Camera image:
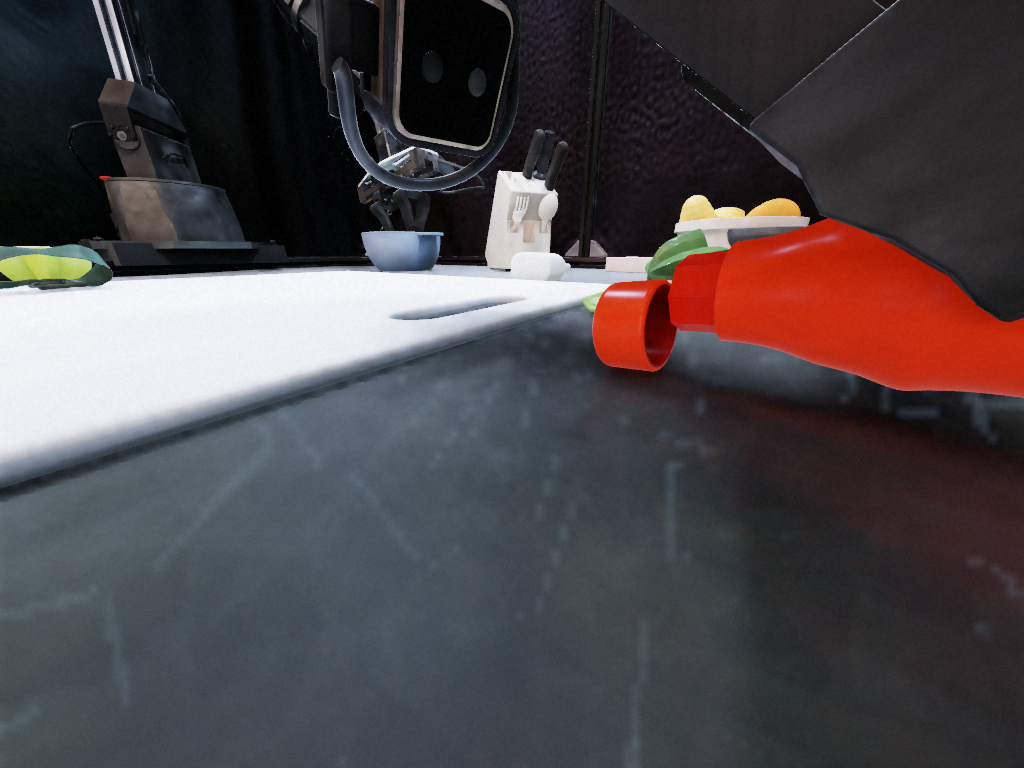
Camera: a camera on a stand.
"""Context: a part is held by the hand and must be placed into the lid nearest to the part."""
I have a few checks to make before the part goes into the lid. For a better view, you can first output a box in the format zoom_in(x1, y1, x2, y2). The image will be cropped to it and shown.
zoom_in(524, 0, 1024, 500)
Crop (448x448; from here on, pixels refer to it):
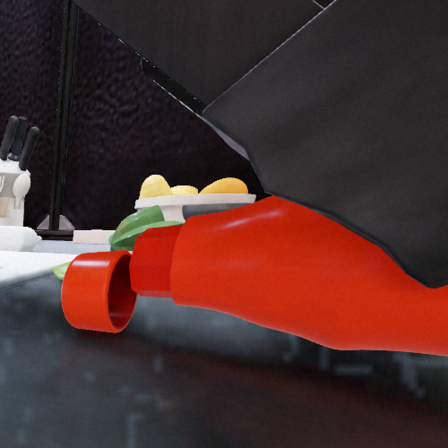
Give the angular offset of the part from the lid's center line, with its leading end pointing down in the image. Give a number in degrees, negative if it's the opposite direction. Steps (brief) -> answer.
Leading end at (144, 263)
30 mm back along its center line: (331, 260)
If it were straight, that would be at (332, 255)
The difference has a component of 5.0 px down in the image
At about 6.34 px/mm, that's 5.0 / 6.34 = 0.8 mm
Its tail end leans asin(0.8 / 30) = 2° that way, so its leading end points up in the image
So: -2
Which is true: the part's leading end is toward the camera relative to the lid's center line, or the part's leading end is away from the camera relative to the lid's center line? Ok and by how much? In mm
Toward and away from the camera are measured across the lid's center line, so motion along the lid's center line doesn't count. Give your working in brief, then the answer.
Leading end at (144, 263), lid at (123, 292)
Gap along the axis ≈ 3.0 mm
Pushed straight in, it lands at (131, 263)
Its miss has a component of 4.6 px away from the camera
Scale that way ≈ 1.57 px/mm
Offset = 4.6 / 1.57 = 2.9 mm
So: away, 2.9 mm
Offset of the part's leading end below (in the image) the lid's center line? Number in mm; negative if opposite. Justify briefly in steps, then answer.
Leading end at (144, 263), lid at (123, 292)
Gap along the axis ≈ 3.0 mm
Pushed straight in, it lands at (131, 263)
Its miss has a component of 29.1 px up in the image
Scale that way ≈ 4.13 px/mm
Offset = 29.1 / 4.13 = 7.0 mm
So: -7.0
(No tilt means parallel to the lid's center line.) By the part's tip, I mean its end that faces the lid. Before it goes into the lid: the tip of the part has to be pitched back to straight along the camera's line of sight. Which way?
Toward the lens
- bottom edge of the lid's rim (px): (120, 327)
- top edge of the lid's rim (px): (127, 256)
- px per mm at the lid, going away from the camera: 1.6
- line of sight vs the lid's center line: 69 deg
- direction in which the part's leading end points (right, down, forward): [-0.65, -0.19, 0.73]
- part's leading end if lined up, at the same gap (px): (136, 293)
